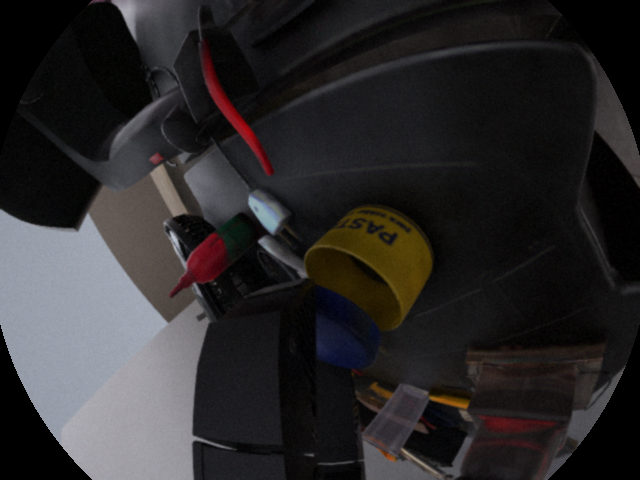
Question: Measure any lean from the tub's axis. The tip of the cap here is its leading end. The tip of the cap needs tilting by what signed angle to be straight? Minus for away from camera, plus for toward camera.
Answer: +7°
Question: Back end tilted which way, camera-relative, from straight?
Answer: Toward the camera.
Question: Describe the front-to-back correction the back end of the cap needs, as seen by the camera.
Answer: Leaning away from the camera
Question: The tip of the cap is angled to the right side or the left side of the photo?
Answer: It is angled to the left side.
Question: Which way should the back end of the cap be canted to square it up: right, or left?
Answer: It should be canted left.
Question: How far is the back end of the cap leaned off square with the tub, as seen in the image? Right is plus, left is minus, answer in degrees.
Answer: 9°
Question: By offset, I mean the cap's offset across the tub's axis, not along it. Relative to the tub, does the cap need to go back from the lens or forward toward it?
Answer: Forward toward the lens, 16.5 mm.
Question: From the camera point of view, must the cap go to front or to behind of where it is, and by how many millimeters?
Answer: To front, 16.5 mm
